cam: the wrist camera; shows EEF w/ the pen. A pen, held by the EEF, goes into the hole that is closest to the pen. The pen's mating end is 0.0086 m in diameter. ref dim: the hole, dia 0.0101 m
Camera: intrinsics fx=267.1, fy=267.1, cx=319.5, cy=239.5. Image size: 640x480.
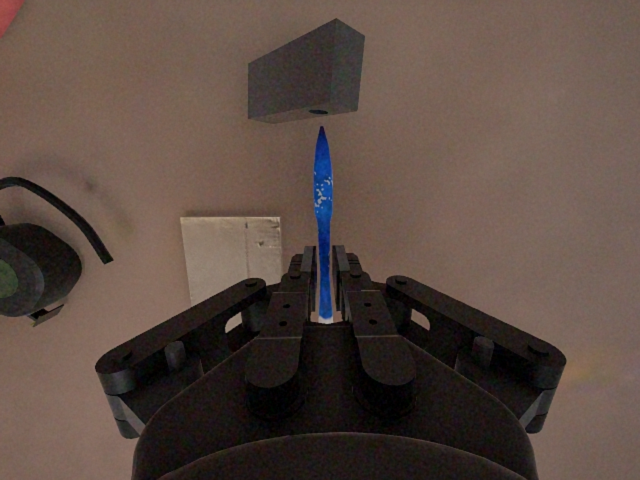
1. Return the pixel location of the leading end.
x=321, y=126
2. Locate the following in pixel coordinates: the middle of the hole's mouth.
x=318, y=112
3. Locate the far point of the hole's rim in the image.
x=318, y=114
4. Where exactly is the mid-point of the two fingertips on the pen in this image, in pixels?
x=324, y=265
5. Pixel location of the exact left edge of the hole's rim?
x=308, y=111
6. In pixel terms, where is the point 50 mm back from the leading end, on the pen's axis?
x=323, y=219
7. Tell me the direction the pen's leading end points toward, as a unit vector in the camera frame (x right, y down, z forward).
[-0.02, -0.97, -0.25]
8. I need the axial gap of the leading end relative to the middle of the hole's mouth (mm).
5.9 mm
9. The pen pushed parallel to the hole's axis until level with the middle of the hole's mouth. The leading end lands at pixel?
x=322, y=113
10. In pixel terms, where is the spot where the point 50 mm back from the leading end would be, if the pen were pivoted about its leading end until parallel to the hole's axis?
x=315, y=219
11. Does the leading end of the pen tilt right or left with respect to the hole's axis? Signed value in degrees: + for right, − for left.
-5.5
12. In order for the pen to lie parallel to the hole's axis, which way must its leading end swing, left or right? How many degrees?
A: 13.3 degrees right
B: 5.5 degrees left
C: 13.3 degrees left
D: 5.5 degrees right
D
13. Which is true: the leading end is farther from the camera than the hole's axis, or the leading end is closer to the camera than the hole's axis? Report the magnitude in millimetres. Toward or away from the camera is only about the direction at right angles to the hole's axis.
Hard to tell from this view: somewhere between 5.0 mm closer and 6.0 mm farther. A closer look or another angle would help.
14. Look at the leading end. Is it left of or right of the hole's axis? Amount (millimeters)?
right, 2.3 mm
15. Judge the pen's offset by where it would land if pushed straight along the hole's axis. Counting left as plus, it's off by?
-2.3 mm
